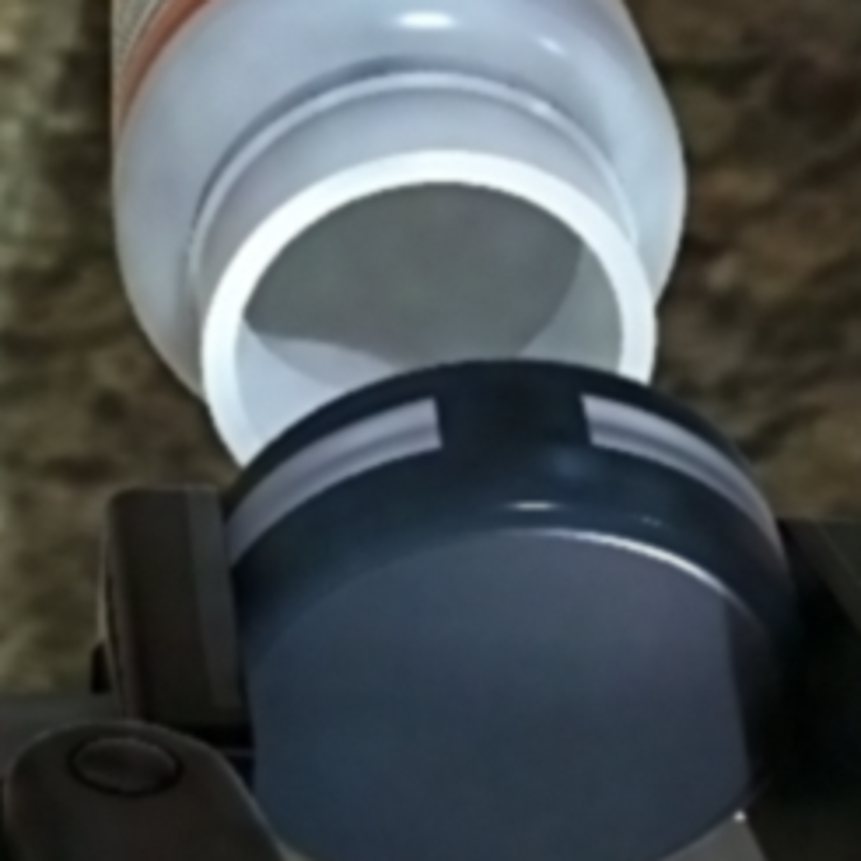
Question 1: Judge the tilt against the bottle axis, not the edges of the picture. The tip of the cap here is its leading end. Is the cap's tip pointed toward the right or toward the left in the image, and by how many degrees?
Toward the right, 3°
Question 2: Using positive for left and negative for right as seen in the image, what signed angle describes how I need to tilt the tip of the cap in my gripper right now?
3°
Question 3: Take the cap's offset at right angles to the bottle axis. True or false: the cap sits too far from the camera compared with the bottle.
False
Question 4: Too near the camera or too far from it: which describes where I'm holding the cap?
Too near the camera.
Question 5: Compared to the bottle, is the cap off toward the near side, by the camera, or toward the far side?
Toward the near side, 3 mm.
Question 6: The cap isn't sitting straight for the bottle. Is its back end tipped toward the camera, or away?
Away
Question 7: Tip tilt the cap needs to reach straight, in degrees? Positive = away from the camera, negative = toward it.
+9°
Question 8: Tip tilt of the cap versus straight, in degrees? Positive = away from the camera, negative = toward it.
-9°
